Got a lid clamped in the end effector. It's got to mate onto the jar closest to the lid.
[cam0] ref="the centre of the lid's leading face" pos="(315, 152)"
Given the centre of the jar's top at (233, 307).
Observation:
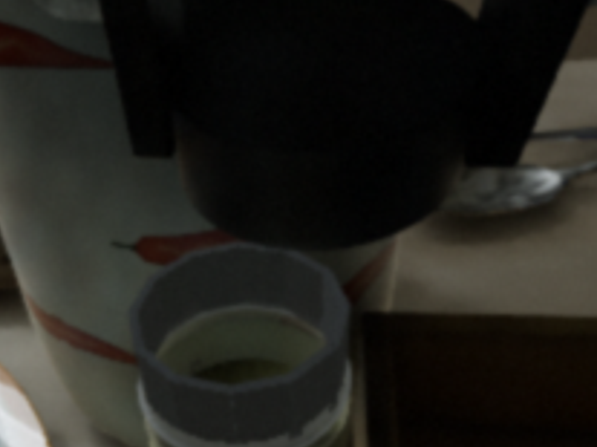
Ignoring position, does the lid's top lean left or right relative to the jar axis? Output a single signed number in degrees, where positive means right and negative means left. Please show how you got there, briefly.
Bottom at (315, 152)
20 mm back along its center line: (319, 52)
If it were straight, that would be at (317, 44)
The difference has a component of 0.4 px right
At about 6.53 px/mm, that's 0.4 / 6.53 = 0.1 mm
Its top leans asin(0.1 / 20) = 0° that way
Answer: 0
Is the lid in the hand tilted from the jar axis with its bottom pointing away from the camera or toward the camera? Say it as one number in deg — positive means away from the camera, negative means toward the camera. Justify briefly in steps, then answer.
If it were straight, the lid would be seen about 59° from end-on
It's seen about 51° from end-on
Its top leans 59 - 51 = 8° toward the camera, so its bottom points away from the camera
Answer: 8
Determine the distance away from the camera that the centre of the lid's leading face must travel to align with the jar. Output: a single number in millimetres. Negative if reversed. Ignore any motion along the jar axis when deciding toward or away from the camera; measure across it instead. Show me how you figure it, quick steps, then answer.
Bottom at (315, 152), jar at (233, 307)
Gap along the axis ≈ 27.1 mm
Pushed straight on, it lands at (313, 266)
Its miss has a component of 37.7 px away from the camera
Scale that way ≈ 3.26 px/mm
Offset = 37.7 / 3.26 = 11.6 mm
Answer: -11.6
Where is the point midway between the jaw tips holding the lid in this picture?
(313, 135)
